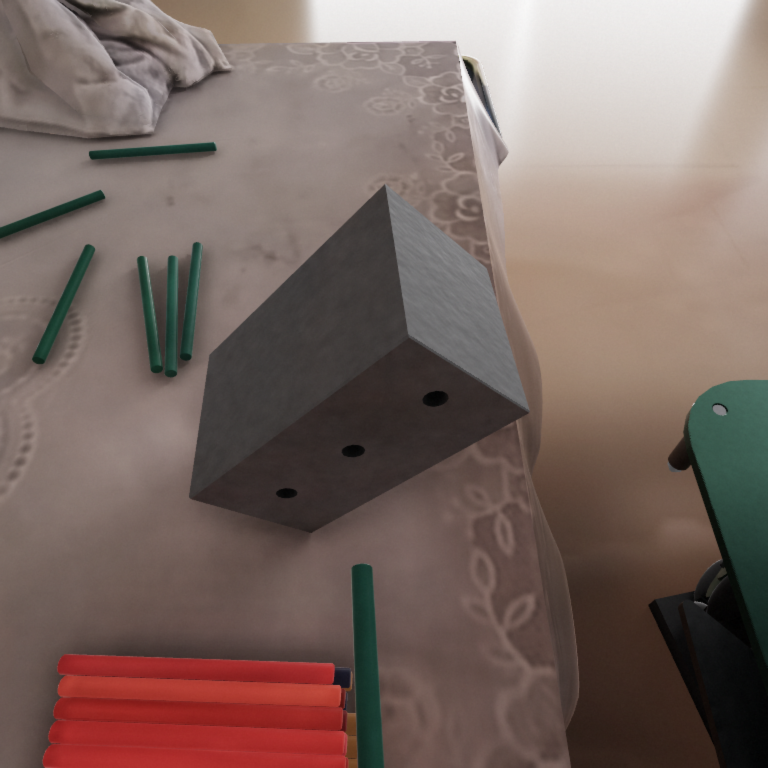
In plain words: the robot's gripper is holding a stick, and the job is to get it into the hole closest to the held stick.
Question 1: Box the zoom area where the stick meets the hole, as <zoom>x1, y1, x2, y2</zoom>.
<zoom>180, 420, 490, 730</zoom>
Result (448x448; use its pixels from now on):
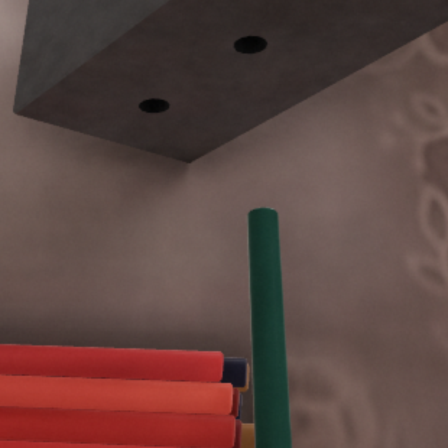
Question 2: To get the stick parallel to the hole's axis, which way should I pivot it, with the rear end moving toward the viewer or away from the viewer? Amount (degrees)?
1.7 degrees away
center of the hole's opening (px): [250, 45]
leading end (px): [262, 212]
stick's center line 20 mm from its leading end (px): [268, 347]
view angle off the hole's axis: 58.8 degrees
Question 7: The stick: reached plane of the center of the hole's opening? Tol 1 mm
no
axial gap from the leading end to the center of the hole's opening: 3.12 cm
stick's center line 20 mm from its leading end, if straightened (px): [270, 348]
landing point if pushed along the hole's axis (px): [252, 45]
